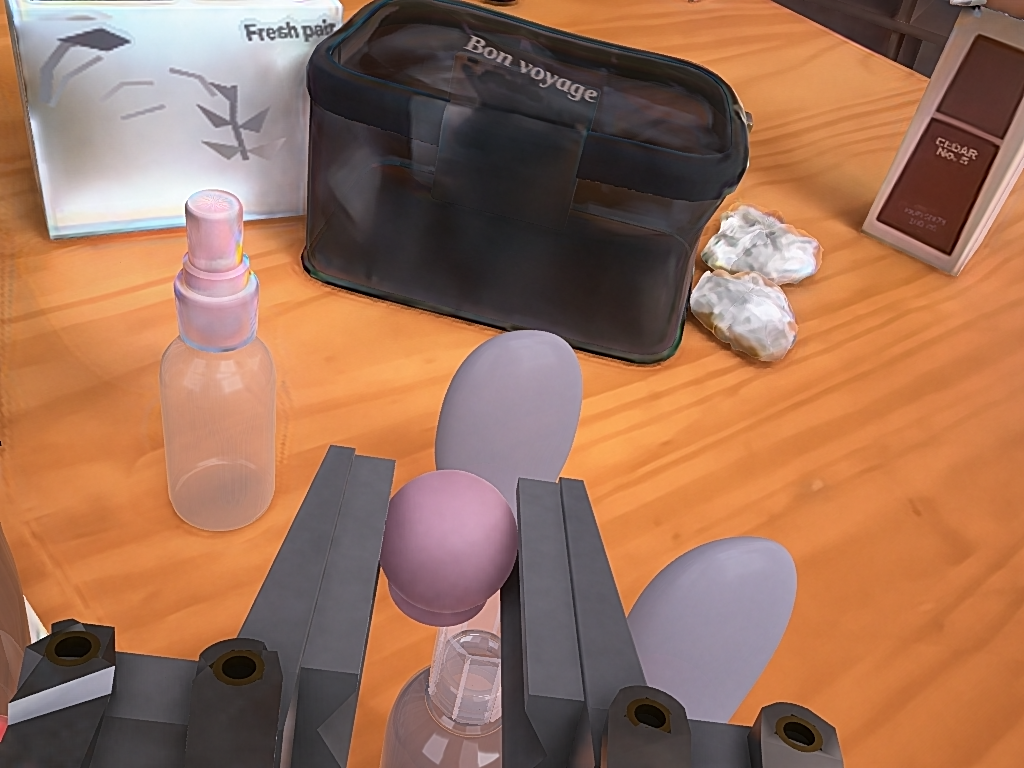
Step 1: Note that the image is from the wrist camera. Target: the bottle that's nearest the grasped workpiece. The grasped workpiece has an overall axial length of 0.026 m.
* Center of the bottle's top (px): (487, 623)
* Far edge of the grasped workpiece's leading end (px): (448, 545)
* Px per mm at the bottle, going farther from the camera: 4.4
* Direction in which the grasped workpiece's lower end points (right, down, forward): [-0.17, 0.74, 0.65]
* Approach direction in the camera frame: [-0.17, 0.75, 0.64]
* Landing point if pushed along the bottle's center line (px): (436, 599)
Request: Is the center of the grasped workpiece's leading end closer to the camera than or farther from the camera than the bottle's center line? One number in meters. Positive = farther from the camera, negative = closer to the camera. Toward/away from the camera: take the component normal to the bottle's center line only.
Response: 0.003
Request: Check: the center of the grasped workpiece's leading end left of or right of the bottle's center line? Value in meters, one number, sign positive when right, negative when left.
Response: -0.011
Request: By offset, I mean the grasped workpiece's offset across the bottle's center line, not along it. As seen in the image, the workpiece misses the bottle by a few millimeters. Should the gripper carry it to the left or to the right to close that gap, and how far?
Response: To the right, 11 mm
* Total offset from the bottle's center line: 0.011 m
